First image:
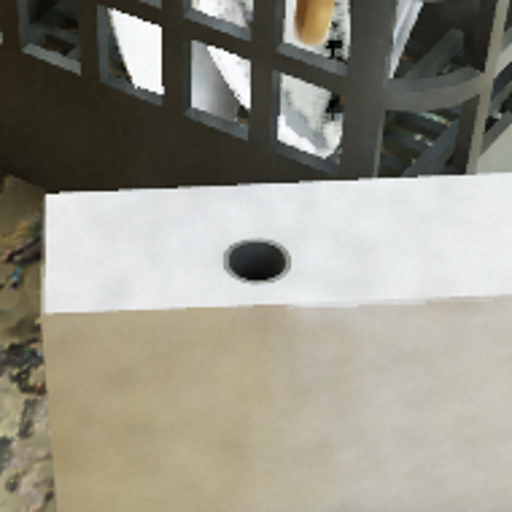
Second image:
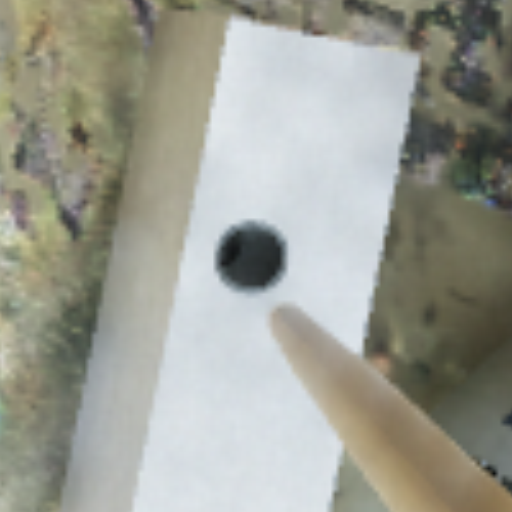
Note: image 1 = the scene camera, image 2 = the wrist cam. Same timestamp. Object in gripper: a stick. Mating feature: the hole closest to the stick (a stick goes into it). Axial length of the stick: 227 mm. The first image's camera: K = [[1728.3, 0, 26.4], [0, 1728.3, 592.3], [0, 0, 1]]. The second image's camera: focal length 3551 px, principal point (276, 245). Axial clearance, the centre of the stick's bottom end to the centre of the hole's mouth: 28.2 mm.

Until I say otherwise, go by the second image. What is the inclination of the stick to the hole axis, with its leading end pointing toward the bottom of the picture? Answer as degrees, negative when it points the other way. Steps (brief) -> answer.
Leading end at (285, 319)
50 mm back along its center line: (375, 427)
If it were straight, that would be at (426, 385)
The difference has a component of 40.5 px toward the bottom of the picture
At about 13.43 px/mm, that's 40.5 / 13.43 = 3.0 mm
Its rear end leans asin(3.0 / 50) = 3° that way, so its leading end points toward the top of the picture
=> -3

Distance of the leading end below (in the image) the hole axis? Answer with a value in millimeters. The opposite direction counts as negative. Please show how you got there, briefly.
Leading end at (285, 319), hole at (251, 257)
Gap along the axis ≈ 28.2 mm
Pushed straight in, it lands at (223, 290)
Its miss has a component of 32.8 px toward the bottom of the picture
Scale that way ≈ 10.43 px/mm
Offset = 32.8 / 10.43 = 3.1 mm
=> 3.1
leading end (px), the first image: (310, 34)
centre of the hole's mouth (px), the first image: (257, 261)
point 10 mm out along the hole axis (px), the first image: (260, 183)
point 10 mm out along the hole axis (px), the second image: (273, 266)
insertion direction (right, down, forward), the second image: [-0.21, -0.08, 0.98]
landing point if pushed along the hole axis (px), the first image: (293, 273)

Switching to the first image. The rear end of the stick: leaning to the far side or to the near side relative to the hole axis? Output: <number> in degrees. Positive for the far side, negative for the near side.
-3
